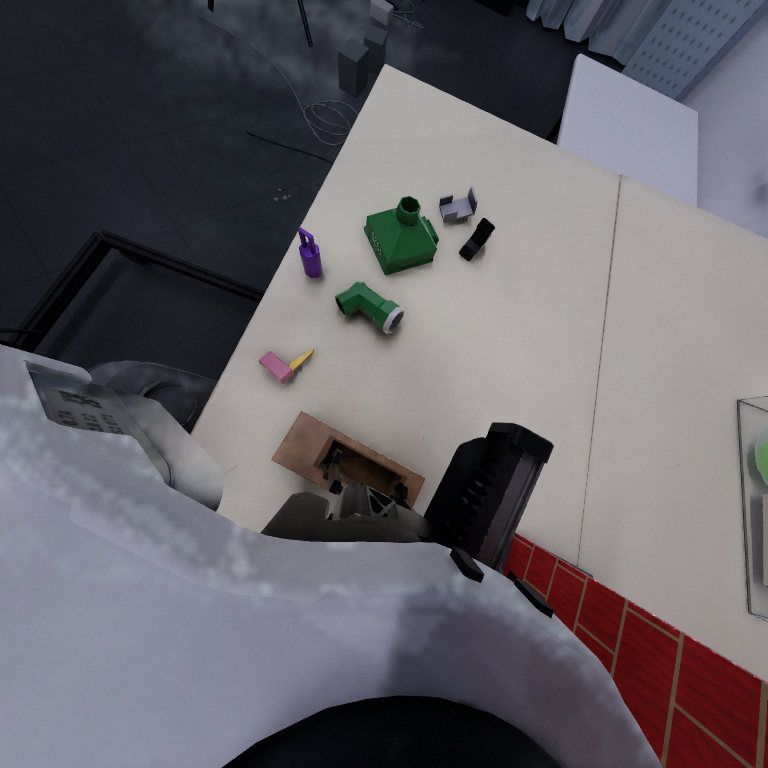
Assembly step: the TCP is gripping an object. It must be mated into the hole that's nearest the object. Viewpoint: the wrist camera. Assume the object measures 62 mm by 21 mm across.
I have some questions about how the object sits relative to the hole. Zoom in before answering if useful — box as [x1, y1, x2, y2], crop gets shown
[260, 400, 440, 580]
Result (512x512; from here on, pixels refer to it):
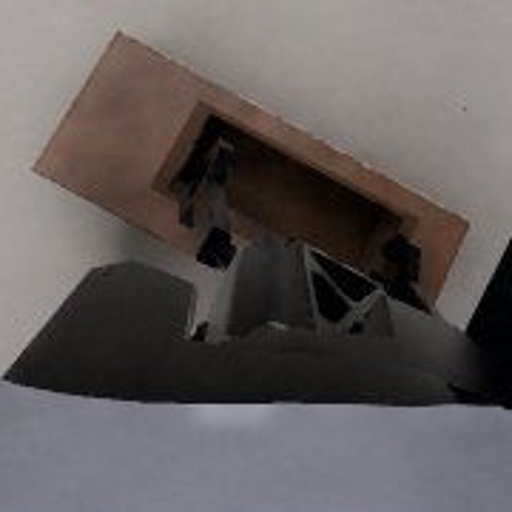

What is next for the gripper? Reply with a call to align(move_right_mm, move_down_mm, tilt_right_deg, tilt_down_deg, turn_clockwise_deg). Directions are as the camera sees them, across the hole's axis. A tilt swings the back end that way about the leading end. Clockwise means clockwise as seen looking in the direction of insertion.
align(-2.0, -3.0, -6, -8, 0)

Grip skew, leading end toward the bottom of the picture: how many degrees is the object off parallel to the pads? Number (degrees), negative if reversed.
0

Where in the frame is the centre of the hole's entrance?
(287, 203)

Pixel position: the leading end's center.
(295, 218)

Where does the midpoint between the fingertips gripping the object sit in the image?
(269, 267)

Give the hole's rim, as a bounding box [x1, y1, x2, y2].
[166, 112, 404, 296]

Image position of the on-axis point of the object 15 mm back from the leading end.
(305, 237)

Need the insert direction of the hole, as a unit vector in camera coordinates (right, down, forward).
[-0.14, 0.20, 0.97]

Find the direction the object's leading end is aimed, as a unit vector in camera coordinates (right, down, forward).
[-0.24, 0.05, 0.97]

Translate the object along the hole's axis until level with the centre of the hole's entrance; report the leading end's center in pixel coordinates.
(294, 214)
